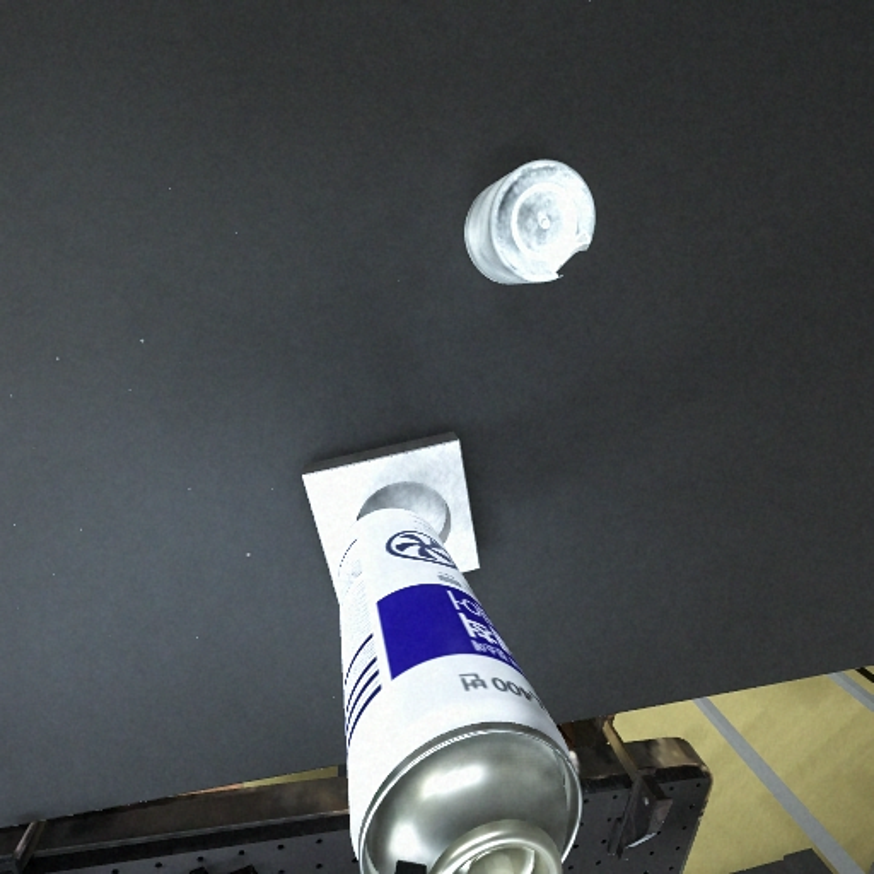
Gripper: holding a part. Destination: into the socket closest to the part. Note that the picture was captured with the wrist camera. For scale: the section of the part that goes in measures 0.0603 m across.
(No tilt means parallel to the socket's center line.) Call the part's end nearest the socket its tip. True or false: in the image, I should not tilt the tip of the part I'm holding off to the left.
True
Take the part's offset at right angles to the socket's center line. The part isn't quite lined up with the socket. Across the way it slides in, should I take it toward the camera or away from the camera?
away
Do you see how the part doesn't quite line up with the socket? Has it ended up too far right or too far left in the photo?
It's ended up too far left.
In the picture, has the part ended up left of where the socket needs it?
Yes
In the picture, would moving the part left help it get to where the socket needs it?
No
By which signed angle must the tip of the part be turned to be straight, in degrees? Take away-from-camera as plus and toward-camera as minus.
-7°
